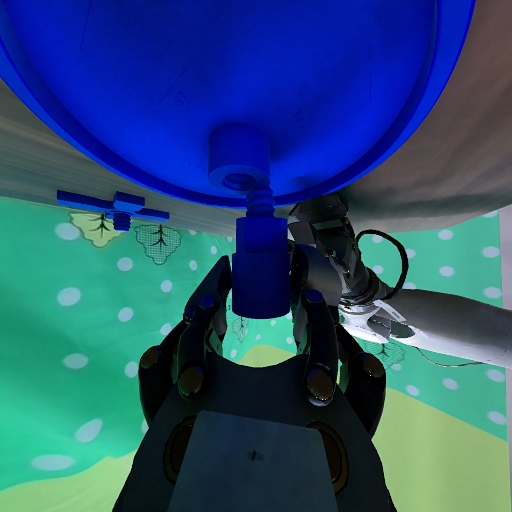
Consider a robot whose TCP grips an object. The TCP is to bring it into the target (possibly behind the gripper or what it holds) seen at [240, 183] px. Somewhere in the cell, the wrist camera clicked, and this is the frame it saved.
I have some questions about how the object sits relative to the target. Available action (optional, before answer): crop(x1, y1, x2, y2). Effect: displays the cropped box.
crop(190, 150, 330, 290)
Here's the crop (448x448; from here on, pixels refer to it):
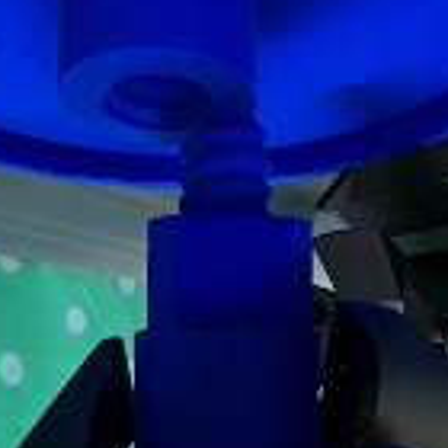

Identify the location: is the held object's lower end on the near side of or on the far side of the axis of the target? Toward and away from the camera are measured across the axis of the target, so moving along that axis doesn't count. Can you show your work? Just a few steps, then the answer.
Leading end at [224, 124], target at [160, 106]
Gap along the axis ≈ 0.7 mm
Pushed straight in, it lands at [224, 122]
Its miss has a component of 14.3 px to the far side
Scale that way ≈ 2.01 px/mm
Offset = 14.3 / 2.01 = 7.1 mm
Answer: far side

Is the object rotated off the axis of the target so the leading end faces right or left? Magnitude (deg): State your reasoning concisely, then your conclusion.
Leading end at [224, 124]
50 mm back along its center line: [225, 335]
If it were straight, that would be at [224, 335]
The difference has a component of 1.2 px right
At about 4.24 px/mm, that's 1.2 / 4.24 = 0.3 mm
Its tail end leans asin(0.3 / 50) = 0° that way
Answer: 0°

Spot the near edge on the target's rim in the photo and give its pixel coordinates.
[155, 75]

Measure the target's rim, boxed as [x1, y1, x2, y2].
[101, 75, 217, 131]

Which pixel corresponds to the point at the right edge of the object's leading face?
[261, 125]

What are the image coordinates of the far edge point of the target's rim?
[163, 131]

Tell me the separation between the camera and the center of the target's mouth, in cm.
12.7 cm

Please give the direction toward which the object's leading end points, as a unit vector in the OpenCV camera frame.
[0.00, -1.00, 0.02]

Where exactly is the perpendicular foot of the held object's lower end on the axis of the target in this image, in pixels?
[160, 109]

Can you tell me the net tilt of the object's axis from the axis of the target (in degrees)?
1°
